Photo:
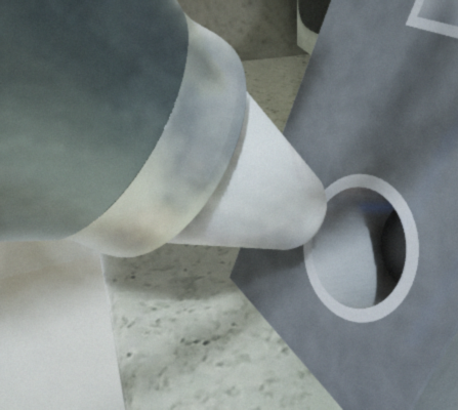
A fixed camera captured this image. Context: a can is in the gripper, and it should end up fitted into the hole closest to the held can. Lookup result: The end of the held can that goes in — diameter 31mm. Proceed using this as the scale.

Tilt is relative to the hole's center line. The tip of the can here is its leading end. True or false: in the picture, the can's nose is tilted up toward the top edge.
False

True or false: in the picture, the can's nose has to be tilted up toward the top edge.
True

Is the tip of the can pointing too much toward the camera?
No

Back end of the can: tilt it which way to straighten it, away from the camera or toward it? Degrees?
Away from the camera, 9°

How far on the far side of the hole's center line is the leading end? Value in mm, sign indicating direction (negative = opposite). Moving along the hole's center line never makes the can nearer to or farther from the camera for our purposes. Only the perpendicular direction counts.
-4
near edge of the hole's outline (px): (406, 249)
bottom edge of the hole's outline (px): (353, 308)
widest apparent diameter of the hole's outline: 122 px
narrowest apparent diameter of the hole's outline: 94 px
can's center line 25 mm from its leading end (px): (217, 172)
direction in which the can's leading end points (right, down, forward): [0.53, 0.31, 0.79]
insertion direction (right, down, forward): [0.68, 0.06, 0.73]
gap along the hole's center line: 24 mm
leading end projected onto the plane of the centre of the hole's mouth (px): (365, 217)
